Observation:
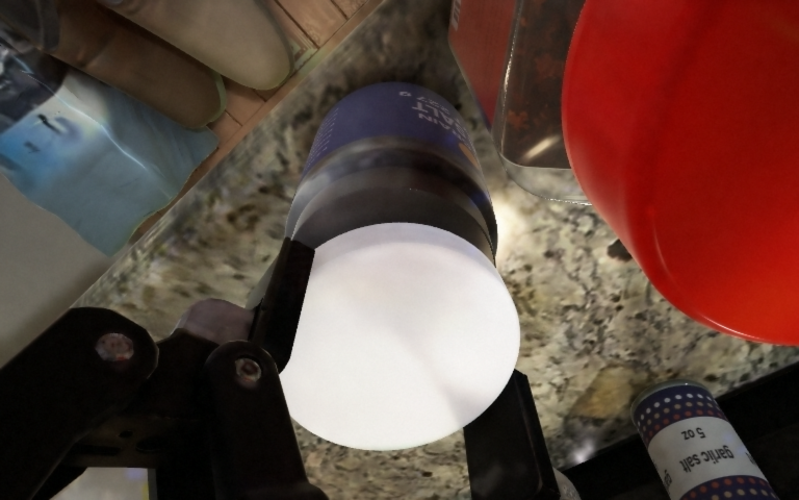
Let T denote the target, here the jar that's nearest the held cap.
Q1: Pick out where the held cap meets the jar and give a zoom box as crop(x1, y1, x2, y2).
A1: crop(190, 70, 620, 500)
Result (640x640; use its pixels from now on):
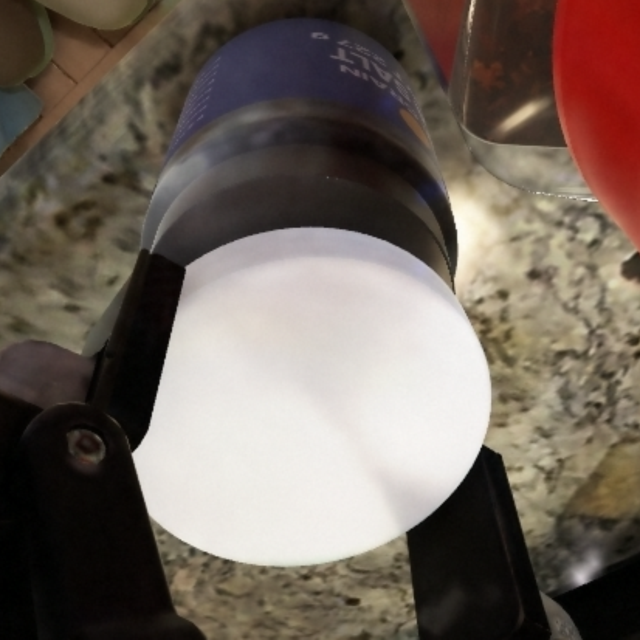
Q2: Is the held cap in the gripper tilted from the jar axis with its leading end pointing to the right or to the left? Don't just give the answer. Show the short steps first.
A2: Leading end at (300, 391)
10 mm back along its center line: (305, 425)
If it were straight, that would be at (300, 432)
The difference has a component of 5.0 px to the right
At about 5.83 px/mm, that's 5.0 / 5.83 = 0.9 mm
Its back end leans asin(0.9 / 10) = 5° that way, so its leading end points to the left
=> Left
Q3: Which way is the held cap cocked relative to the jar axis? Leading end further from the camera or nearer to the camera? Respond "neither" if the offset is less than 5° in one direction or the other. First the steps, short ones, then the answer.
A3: Leading end at (300, 391)
10 mm back along its center line: (305, 425)
If it were straight, that would be at (300, 432)
The difference has a component of 5.9 px nearer to the camera
At about 4.07 px/mm, that's 5.9 / 4.07 = 1.4 mm
Its back end leans asin(1.4 / 10) = 8° that way, so its leading end points further from the camera
=> Further
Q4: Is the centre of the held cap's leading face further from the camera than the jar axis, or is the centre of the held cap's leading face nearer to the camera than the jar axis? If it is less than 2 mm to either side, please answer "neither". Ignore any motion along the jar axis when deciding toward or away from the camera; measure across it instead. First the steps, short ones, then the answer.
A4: Leading end at (300, 391), jar at (298, 315)
Gap along the axis ≈ 8.7 mm
Pushed straight on, it lands at (300, 359)
Its miss has a component of 44.2 px further from the camera
Scale that way ≈ 4.08 px/mm
Offset = 44.2 / 4.08 = 10.8 mm
=> Further
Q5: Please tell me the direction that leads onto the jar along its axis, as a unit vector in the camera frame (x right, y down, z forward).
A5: [-0.02, -0.57, 0.82]
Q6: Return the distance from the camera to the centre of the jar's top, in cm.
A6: 13.6 cm
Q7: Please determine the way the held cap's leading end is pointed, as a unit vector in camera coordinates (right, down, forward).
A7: [-0.10, -0.44, 0.89]
